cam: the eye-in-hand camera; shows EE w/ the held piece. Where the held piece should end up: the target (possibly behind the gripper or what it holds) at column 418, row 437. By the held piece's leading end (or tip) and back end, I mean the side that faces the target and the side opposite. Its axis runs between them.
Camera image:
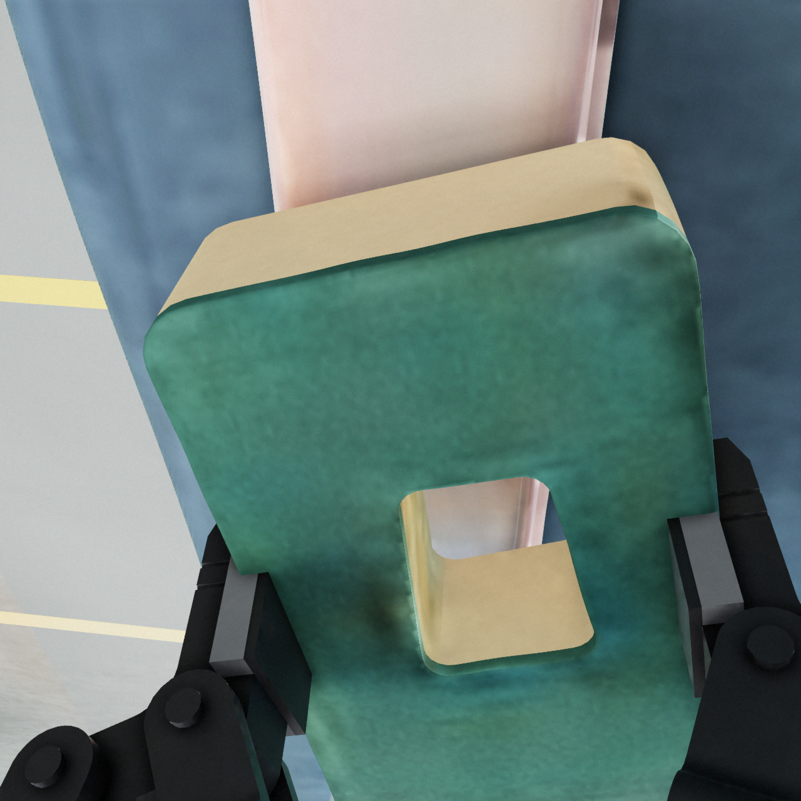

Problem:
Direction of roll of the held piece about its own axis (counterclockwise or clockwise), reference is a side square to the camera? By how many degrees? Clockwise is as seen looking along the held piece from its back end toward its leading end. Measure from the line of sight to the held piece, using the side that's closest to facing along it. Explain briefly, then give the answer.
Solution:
Across its leading end, its midline runs from [286, 505] to [685, 443]
Square to the camera, that would run from [278, 473] to [684, 477]
So it's rolled about 12° counterclockwise
Answer: counterclockwise, 12°

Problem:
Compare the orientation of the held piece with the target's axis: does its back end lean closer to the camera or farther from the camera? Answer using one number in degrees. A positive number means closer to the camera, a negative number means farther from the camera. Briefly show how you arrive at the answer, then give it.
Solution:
If it were straight, the held piece would be seen about 48° from end-on
It's seen about 38° from end-on
Its back end leans 48 - 38 = 10° closer to the camera, so its leading end points farther from the camera
Answer: 10

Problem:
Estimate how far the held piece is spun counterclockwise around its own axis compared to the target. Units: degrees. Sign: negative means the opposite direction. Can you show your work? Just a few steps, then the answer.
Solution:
Across its leading end, its midline runs from [286, 505] to [685, 443]
Matched to the target, that would run from [277, 466] to [683, 485]
So it's rolled about 15° counterclockwise
Answer: 15

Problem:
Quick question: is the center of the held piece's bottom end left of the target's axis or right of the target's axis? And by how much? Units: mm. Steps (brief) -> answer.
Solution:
Leading end at [477, 475], target at [418, 437]
Gap along the axis ≈ 12.8 mm
Pushed straight on, it lands at [481, 423]
Its miss has a component of 61.5 px right
Scale that way ≈ 5.42 px/mm
Offset = 61.5 / 5.42 = 11.3 mm
Answer: right, 11.3 mm

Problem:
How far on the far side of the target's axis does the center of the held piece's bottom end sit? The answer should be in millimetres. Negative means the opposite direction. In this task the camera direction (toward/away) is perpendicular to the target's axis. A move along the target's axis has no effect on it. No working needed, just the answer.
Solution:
-5.5

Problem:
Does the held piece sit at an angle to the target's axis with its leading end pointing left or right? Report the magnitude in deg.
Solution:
left, 2°

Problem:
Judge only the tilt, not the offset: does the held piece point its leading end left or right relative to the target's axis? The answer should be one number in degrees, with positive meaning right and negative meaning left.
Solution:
-2
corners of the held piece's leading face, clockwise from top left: [174, 229], [649, 123], [710, 663], [367, 701]
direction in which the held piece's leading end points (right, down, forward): [0.07, -0.55, 0.84]
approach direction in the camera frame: [0.12, -0.68, 0.72]
